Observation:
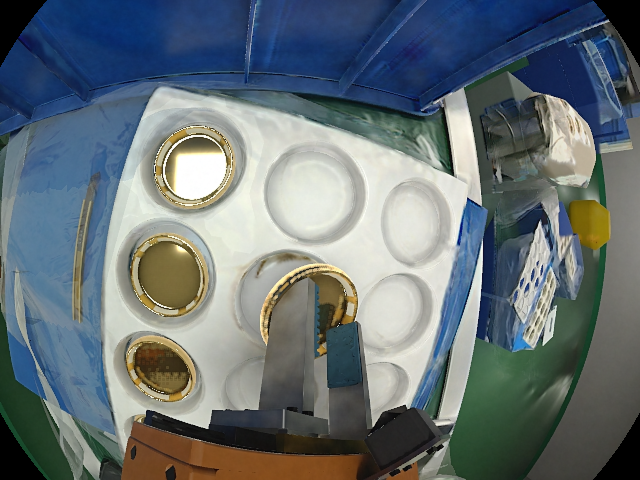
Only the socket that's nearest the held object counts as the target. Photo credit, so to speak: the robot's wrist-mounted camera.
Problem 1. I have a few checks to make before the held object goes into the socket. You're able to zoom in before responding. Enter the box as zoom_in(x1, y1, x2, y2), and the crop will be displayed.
zoom_in(210, 200, 400, 390)
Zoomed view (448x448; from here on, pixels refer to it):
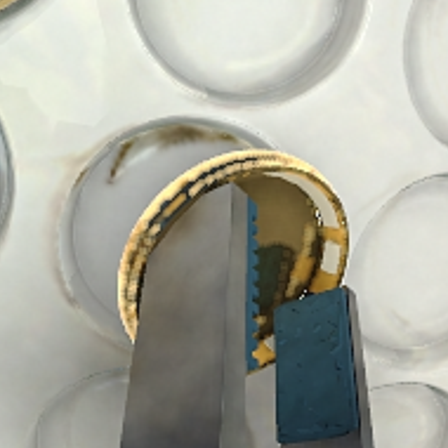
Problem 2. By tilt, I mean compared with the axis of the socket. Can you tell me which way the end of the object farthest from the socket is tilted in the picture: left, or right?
Right
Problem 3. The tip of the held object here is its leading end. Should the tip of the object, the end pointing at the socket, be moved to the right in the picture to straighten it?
Yes
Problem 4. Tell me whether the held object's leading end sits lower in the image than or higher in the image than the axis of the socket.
Higher
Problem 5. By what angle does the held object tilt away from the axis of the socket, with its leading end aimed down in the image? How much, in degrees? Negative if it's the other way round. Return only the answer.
-11
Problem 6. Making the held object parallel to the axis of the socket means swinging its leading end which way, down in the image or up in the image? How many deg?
Down, 11 deg
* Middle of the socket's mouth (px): (190, 243)
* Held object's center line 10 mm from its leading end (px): (250, 281)
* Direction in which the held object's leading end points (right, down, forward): [-0.52, -0.22, 0.82]
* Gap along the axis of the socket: 34.3 mm
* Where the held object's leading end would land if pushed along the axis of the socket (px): (206, 230)
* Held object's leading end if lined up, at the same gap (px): (211, 279)
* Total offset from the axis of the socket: 7.0 mm
